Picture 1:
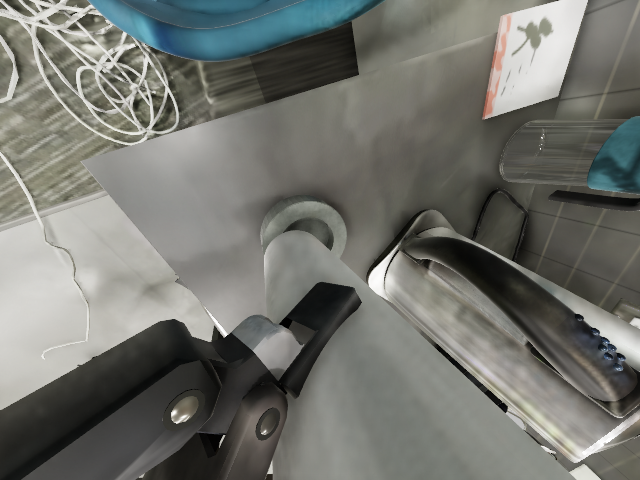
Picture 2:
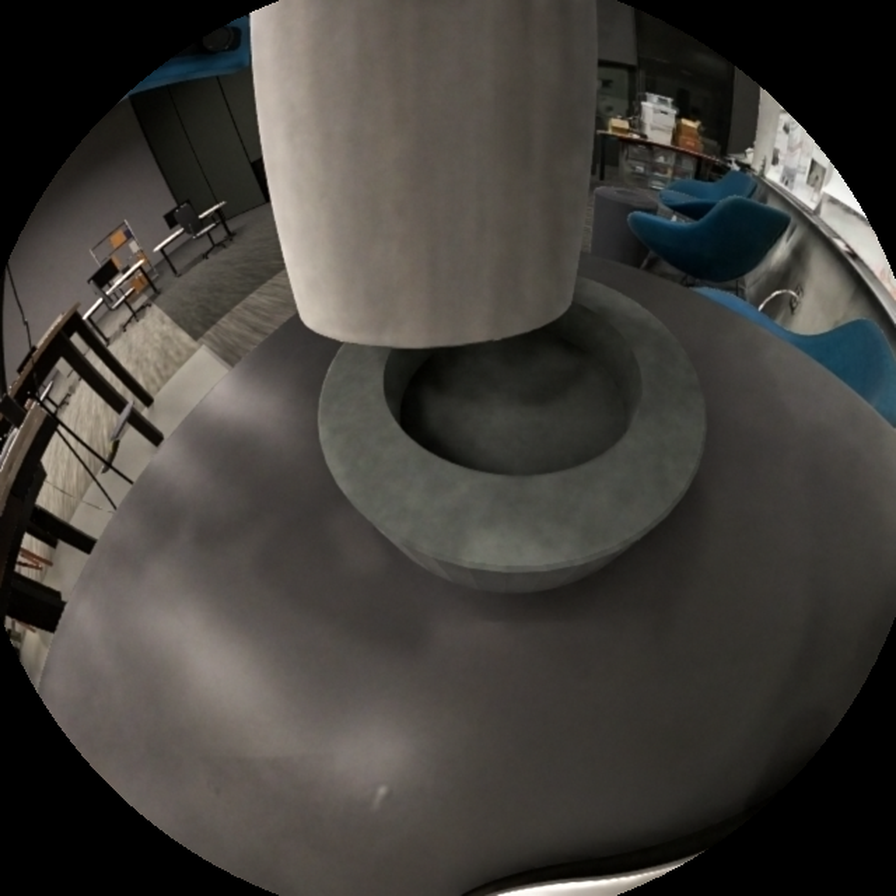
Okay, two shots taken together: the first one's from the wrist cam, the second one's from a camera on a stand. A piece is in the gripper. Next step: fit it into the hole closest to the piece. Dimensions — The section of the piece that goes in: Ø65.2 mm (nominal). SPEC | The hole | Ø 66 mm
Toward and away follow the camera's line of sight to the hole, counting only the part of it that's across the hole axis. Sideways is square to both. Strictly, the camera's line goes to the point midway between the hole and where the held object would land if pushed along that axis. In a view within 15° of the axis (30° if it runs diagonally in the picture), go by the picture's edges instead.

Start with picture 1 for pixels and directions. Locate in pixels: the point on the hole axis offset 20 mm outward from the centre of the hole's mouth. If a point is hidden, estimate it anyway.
(312, 252)
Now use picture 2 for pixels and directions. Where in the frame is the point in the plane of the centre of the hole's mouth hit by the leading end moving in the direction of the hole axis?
(445, 335)
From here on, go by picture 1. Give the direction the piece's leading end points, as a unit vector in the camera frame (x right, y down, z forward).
[-0.28, -0.25, 0.93]
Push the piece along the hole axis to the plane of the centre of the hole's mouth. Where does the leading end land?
(291, 251)
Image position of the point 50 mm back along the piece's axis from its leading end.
(304, 279)
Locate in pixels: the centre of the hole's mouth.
(307, 244)
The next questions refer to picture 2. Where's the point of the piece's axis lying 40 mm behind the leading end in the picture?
(424, 116)
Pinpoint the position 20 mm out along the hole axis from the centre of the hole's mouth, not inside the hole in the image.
(510, 288)
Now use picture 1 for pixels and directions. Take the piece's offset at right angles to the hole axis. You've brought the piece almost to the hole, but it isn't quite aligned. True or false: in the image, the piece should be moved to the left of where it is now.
False
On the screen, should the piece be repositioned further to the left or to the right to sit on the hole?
It should be repositioned further to the right.
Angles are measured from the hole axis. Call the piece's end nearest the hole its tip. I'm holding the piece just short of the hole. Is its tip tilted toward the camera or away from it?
Away from the camera.
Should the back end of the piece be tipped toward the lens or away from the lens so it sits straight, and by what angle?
Away from the lens, 11°
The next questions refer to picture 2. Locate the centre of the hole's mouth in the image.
(512, 357)
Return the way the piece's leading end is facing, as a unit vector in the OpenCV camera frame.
[0.03, 0.65, 0.76]
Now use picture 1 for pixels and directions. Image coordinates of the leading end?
(295, 259)
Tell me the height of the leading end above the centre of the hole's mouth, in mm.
17.6 mm
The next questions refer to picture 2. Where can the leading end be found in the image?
(433, 280)
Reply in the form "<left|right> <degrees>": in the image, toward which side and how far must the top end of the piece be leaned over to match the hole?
left 7
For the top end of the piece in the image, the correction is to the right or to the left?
left
